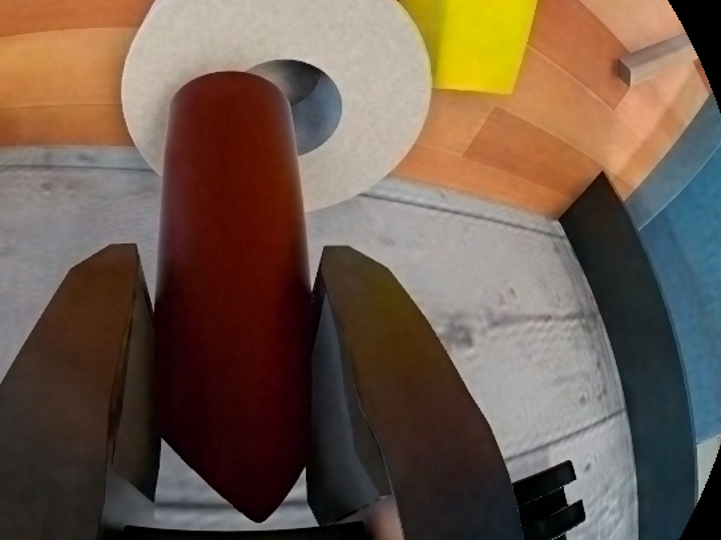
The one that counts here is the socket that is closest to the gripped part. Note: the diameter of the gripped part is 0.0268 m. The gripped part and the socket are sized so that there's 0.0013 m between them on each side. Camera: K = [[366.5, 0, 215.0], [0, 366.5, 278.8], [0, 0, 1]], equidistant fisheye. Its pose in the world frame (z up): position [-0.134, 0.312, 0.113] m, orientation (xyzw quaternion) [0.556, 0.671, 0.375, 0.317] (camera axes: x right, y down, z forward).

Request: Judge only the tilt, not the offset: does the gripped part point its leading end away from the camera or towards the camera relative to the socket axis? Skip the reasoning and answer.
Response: Towards

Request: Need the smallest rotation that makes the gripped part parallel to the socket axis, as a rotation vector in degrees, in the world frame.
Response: [3, -14, 0]

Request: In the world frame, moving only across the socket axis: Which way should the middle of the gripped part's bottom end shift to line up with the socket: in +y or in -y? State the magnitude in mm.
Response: +y, 13.5 mm

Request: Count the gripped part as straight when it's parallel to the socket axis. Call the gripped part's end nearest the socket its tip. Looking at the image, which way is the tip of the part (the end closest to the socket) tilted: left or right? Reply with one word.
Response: right

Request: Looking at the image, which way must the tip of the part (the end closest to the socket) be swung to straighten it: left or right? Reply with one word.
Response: left

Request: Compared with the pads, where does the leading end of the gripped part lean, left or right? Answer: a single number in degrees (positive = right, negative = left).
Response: 0

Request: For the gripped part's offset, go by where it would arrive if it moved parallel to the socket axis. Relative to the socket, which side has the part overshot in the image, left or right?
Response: Left

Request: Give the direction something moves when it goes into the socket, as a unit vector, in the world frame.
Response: [0.00, 0.00, -1.00]

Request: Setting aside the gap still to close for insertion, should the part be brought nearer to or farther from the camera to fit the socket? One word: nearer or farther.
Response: farther
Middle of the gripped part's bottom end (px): [229, 114]
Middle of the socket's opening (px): [283, 113]
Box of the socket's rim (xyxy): [222, 59, 342, 158]
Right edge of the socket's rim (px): [342, 108]
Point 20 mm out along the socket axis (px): [295, 166]
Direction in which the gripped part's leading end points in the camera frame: [0.00, -0.96, 0.28]
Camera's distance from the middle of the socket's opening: 9.1 cm
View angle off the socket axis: 34 deg
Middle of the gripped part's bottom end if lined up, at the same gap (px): [286, 128]
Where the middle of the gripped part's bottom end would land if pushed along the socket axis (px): [228, 99]
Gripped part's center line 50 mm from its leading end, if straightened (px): [235, 328]
